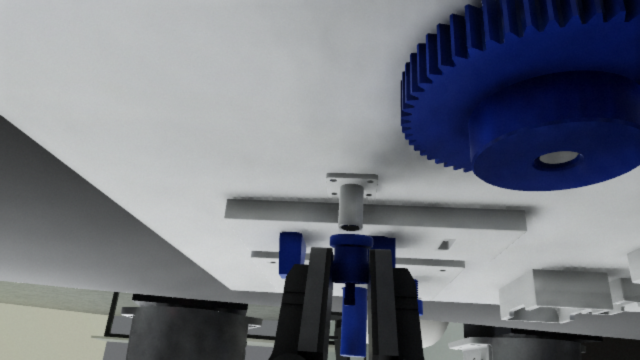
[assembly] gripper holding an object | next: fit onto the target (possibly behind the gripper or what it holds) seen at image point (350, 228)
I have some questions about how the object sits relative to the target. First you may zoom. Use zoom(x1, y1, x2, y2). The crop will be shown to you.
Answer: zoom(300, 200, 430, 330)
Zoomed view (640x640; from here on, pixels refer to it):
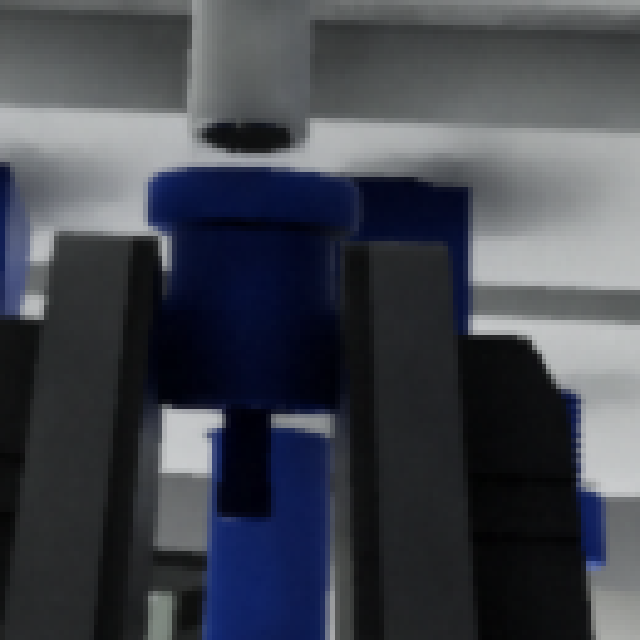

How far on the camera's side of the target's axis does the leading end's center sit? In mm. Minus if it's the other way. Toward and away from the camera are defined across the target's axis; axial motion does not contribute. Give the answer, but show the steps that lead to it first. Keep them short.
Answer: Leading end at [253, 180], target at [247, 139]
Gap along the axis ≈ 2.9 mm
Pushed straight on, it lands at [254, 139]
Its miss has a component of 0.0 px toward the camera
Scale that way ≈ 4.32 px/mm
Offset = 0.0 / 4.32 = 0.0 mm
So: 0.0

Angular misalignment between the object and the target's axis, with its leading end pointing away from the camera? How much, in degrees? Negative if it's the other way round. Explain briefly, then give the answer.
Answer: If it were straight, the object would be seen about 74° from end-on
It's seen about 83° from end-on
Its back end leans 83 - 74 = 9° away from the camera, so its leading end points toward the camera
So: -9

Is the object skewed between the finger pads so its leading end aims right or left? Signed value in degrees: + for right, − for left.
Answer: 0
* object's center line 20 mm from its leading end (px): [244, 483]
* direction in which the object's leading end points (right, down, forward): [0.04, -0.97, 0.25]
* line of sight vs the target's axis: 73 deg
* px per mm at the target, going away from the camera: 4.3
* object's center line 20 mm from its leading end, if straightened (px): [242, 479]
